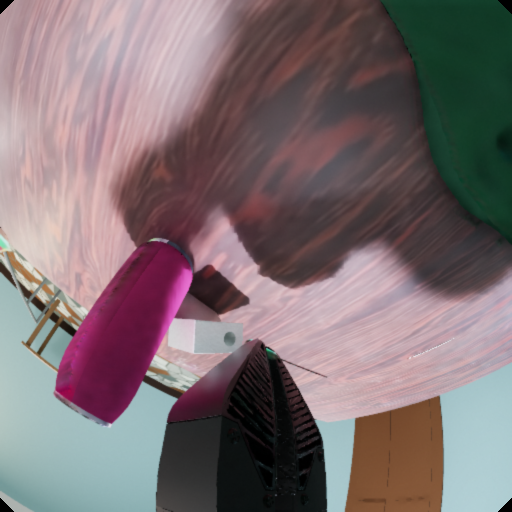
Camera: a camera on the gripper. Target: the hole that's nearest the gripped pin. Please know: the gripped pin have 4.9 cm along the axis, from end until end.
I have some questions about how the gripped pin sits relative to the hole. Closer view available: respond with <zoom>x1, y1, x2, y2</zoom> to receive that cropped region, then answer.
<zoom>180, 280, 320, 420</zoom>
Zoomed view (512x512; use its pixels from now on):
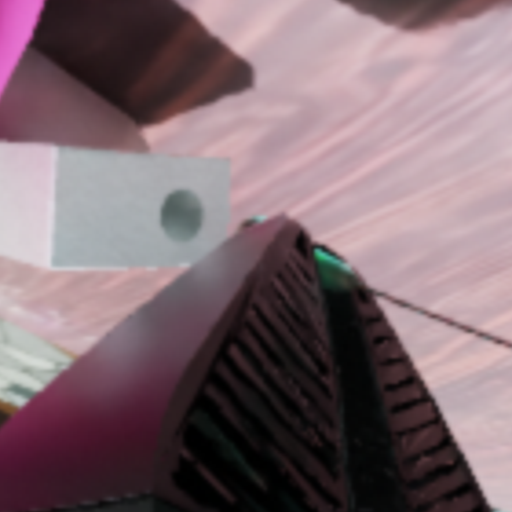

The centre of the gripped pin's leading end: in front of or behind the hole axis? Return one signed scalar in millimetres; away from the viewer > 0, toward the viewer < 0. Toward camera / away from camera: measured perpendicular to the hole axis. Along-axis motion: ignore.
-5.0

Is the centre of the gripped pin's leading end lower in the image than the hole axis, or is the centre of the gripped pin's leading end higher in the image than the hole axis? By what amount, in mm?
2.1 mm lower

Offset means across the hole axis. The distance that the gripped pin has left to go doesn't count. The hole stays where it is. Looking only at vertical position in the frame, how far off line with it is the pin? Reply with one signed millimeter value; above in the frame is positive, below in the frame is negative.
-2.1 mm

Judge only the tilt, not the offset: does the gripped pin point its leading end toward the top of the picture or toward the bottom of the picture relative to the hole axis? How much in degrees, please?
11° up

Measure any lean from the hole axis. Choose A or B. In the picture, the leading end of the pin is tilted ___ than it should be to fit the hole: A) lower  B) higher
B

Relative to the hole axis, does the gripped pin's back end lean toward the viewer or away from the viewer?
Toward

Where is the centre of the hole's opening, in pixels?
(182, 215)

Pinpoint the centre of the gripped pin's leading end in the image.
(252, 238)

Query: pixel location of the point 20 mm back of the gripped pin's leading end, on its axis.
(346, 280)

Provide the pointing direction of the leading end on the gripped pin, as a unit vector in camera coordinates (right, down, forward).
[-0.58, 0.03, 0.81]

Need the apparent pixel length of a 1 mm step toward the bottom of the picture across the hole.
6.1

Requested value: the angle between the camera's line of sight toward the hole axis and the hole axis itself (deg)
38

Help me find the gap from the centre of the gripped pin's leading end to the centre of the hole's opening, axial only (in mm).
22.8

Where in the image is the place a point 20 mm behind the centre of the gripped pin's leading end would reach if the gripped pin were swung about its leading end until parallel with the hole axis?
(362, 249)

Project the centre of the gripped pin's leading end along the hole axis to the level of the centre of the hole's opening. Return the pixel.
(155, 225)
